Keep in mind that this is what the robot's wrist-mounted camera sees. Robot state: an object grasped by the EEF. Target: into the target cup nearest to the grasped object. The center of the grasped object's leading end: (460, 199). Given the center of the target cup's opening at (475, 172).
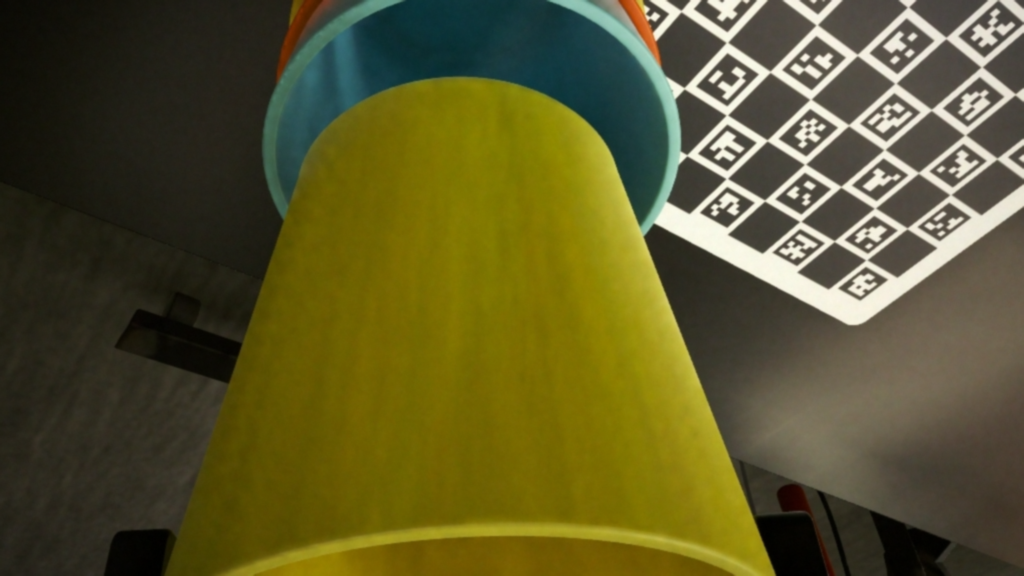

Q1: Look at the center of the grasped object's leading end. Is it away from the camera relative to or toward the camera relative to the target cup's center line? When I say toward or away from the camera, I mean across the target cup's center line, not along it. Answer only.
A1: Away
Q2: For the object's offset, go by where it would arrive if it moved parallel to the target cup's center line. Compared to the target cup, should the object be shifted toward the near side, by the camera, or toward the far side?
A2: Toward the near side, 0.7 mm.
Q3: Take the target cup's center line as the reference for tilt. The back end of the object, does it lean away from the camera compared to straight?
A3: Yes
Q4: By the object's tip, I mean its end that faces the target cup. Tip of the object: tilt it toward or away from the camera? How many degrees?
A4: Away, 5°
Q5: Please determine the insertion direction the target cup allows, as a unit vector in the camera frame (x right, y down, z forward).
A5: [-0.07, -0.72, 0.70]
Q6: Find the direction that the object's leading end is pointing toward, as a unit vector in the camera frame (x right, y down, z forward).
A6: [-0.06, -0.78, 0.62]
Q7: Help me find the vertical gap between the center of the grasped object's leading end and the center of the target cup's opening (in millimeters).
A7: 6.8 mm
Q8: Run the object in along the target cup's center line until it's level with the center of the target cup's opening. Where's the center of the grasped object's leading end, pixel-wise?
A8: (459, 176)
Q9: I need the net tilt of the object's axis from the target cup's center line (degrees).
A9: 5°
